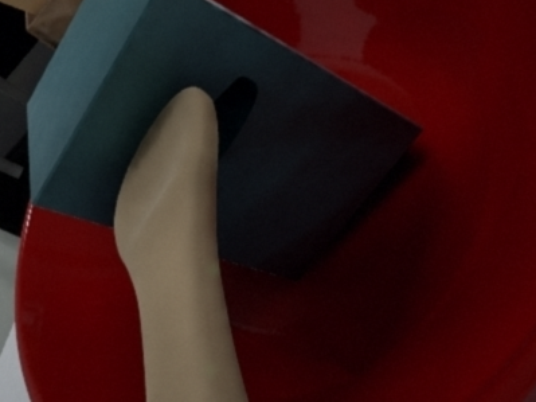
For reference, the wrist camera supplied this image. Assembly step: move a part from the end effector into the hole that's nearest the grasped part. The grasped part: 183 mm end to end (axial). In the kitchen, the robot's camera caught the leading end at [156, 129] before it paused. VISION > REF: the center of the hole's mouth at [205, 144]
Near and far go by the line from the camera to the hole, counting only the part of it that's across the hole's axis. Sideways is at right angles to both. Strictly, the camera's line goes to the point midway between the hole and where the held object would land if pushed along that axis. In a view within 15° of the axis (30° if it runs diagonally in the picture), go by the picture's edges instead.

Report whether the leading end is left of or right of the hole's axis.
Left
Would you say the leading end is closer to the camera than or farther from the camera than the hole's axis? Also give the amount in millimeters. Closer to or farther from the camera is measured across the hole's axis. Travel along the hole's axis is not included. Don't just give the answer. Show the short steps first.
Leading end at [156, 129], hole at [205, 144]
Gap along the axis ≈ 0.4 mm
Pushed straight in, it lands at [155, 128]
Its miss has a component of 39.8 px closer to the camera
Scale that way ≈ 3.8 px/mm
Offset = 39.8 / 3.8 = 10.5 mm
Answer: 10.5 mm closer
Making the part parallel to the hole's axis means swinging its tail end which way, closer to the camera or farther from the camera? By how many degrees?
12 degrees farther
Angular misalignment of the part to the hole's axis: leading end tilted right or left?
Right
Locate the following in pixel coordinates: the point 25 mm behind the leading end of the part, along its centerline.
[166, 200]
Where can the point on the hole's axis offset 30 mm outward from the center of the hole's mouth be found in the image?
[278, 247]
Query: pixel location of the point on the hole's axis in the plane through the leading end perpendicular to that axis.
[206, 145]
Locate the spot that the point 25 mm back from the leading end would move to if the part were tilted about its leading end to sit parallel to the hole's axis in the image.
[201, 211]
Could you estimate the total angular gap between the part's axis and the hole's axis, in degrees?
14
